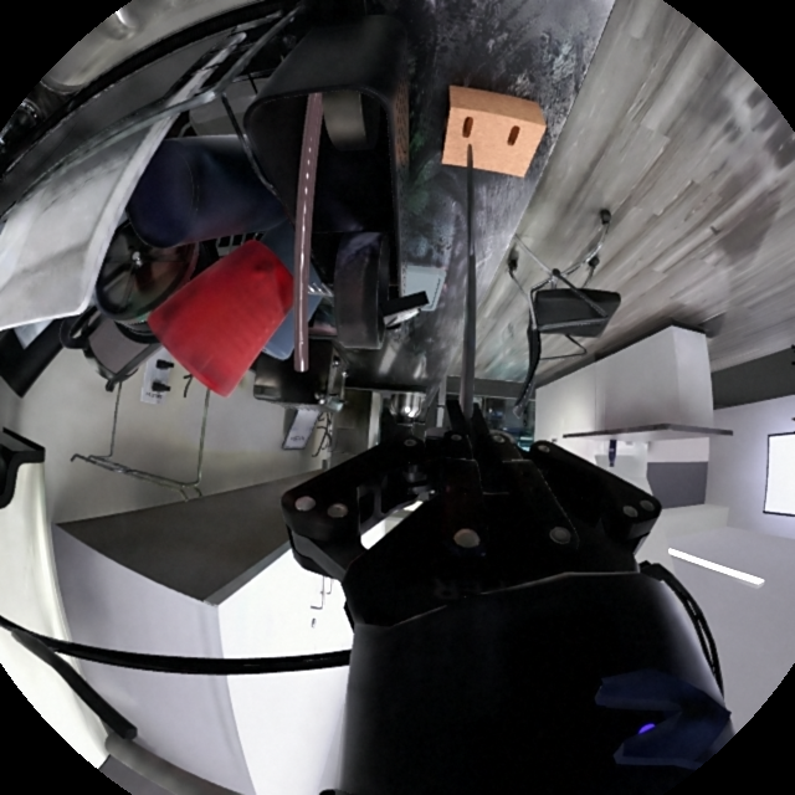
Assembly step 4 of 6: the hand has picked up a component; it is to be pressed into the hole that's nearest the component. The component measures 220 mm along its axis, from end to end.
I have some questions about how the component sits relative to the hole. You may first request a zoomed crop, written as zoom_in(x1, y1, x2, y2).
zoom_in(400, 120, 530, 250)
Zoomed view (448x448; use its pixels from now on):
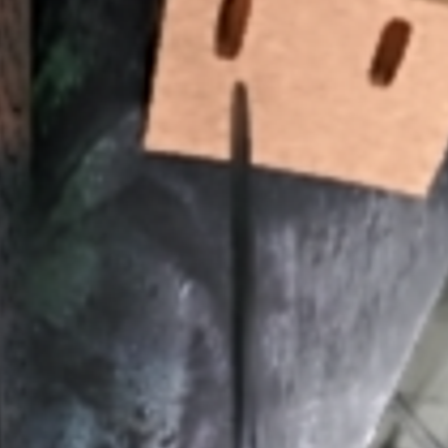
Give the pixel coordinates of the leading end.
(237, 90)
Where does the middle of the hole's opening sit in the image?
(231, 24)
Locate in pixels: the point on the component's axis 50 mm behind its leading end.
(243, 250)
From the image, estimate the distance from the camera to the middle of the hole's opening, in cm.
28.4 cm
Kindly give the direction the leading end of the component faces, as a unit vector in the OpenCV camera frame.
[0.09, -0.99, 0.13]
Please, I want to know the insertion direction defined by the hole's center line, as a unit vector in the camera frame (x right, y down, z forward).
[0.09, -0.99, 0.14]
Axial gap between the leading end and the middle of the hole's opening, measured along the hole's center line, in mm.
29 mm
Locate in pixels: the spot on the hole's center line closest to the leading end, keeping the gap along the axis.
(236, 96)
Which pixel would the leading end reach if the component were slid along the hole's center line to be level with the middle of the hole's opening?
(232, 17)
